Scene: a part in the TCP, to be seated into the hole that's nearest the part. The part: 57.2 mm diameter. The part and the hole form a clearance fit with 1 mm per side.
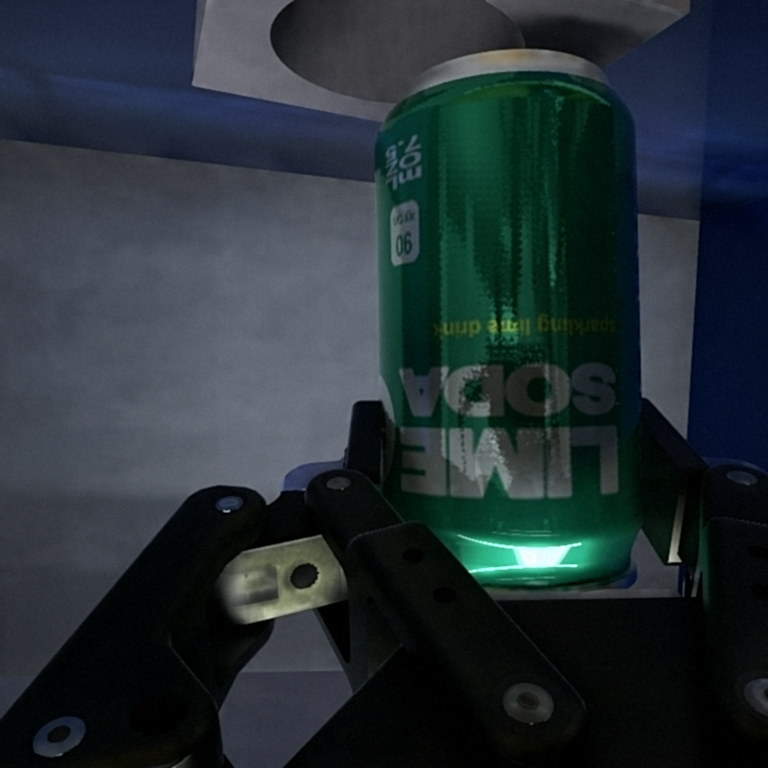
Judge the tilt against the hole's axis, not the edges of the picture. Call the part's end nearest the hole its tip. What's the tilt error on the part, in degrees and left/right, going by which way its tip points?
5° left
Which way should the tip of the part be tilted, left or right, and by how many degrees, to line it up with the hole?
Right, 5 degrees
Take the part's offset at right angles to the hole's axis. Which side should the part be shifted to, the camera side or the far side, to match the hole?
The far side, 5.2 mm.
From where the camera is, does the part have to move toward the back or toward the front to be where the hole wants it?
back
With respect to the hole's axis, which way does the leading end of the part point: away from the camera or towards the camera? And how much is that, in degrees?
0 degrees
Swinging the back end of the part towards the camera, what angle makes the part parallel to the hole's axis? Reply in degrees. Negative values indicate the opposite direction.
0
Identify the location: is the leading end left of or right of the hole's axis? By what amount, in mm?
Right, 24.3 mm
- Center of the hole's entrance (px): (397, 52)
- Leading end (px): (500, 98)
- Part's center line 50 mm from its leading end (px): (504, 319)
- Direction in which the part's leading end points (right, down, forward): [-0.02, -1.00, 0.01]
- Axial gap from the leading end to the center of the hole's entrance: 12.0 mm
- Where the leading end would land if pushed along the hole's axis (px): (503, 45)
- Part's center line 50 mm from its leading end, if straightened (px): (486, 319)
